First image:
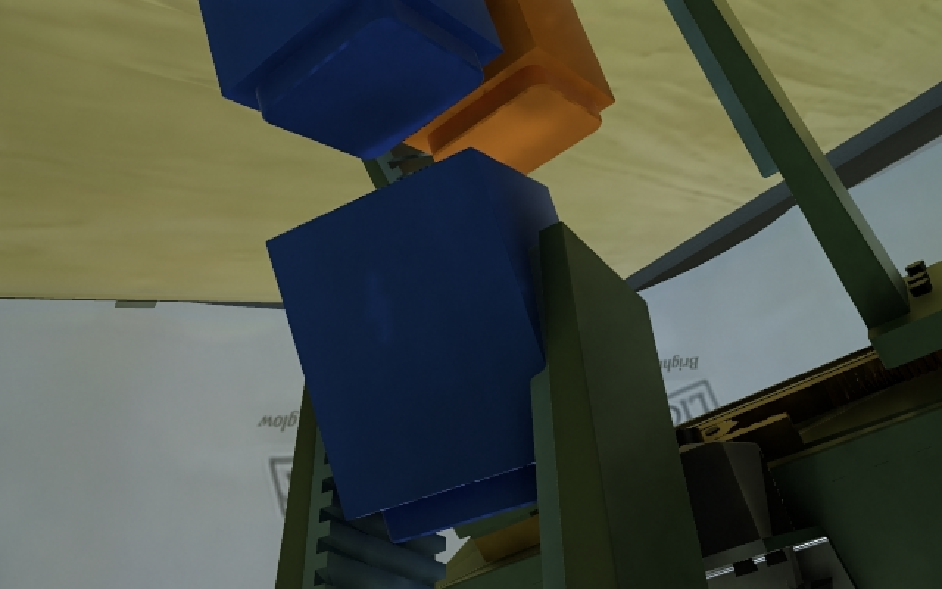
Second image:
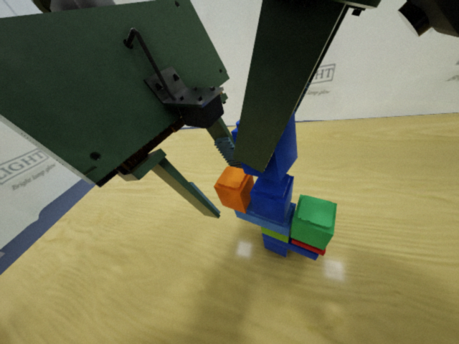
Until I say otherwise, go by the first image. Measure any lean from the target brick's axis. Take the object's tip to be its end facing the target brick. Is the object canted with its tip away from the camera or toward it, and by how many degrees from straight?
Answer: Tip toward the camera, 11°
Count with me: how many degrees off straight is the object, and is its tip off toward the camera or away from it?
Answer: 11 degrees, toward the camera.
